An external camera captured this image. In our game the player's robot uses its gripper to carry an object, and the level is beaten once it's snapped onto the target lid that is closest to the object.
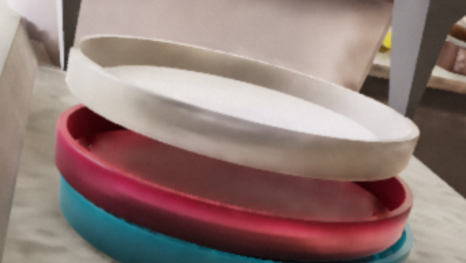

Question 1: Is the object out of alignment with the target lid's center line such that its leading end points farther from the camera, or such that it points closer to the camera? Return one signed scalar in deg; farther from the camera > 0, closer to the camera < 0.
-1
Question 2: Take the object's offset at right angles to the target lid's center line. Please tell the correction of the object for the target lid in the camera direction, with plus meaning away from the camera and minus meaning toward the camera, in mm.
-7.4 mm
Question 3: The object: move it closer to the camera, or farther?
Closer
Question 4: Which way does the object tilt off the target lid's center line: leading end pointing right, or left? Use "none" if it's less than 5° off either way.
none
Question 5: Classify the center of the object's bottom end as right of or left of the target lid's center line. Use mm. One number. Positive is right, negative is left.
-1.7
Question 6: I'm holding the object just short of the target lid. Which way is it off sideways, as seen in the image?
Left.
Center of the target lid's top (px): (240, 151)
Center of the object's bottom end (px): (240, 120)
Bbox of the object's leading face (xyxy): [65, 70, 406, 182]
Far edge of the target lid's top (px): (248, 113)
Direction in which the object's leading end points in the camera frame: [-0.25, 0.92, 0.30]
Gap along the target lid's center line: 5.4 mm
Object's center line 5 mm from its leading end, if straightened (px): (244, 99)
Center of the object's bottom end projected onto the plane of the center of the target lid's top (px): (235, 142)
